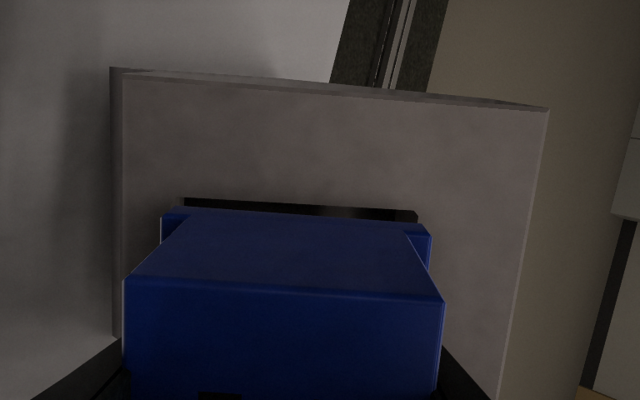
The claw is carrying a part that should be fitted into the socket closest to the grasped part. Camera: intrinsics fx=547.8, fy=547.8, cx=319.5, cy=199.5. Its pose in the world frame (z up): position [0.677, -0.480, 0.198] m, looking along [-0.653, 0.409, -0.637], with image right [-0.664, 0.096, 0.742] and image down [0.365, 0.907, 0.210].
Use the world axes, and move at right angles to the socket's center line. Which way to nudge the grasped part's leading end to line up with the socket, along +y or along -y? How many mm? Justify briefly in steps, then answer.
Move right ≈ -0.1 mm, along [-0.74, 0.04, 0.67]
Move farther from the camera ≈ 0.9 mm, along [0.14, 0.98, 0.10]
y: -0.1 × 0.04 + 0.9 × 0.98 = 0.9 mm
Answer: +y, 0.9 mm

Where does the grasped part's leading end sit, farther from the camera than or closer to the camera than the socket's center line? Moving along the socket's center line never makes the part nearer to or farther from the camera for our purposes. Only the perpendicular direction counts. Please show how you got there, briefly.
Leading end at (291, 314), socket at (290, 302)
Gap along the axis ≈ 8.5 mm
Pushed straight in, it lands at (290, 298)
Its miss has a component of 3.6 px closer to the camera
Scale that way ≈ 3.94 px/mm
Offset = 3.6 / 3.94 = 0.9 mm
Answer: closer

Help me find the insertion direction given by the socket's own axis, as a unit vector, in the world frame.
[-0.66, 0.17, -0.73]

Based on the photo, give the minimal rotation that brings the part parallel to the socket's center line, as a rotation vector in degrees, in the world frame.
[-3, -5, 1]

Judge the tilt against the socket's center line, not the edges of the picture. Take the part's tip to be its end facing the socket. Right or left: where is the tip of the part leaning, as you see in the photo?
right

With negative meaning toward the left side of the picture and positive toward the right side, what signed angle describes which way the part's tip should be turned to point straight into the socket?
-5°

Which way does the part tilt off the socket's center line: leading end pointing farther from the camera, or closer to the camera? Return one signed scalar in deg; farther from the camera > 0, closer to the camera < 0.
3

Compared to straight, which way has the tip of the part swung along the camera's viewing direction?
Away from the camera

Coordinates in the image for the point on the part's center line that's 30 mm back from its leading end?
(282, 388)

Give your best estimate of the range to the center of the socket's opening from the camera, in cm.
13.1 cm

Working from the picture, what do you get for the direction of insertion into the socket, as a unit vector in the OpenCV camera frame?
[-0.09, -0.24, 0.97]

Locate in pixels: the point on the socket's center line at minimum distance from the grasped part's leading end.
(292, 318)
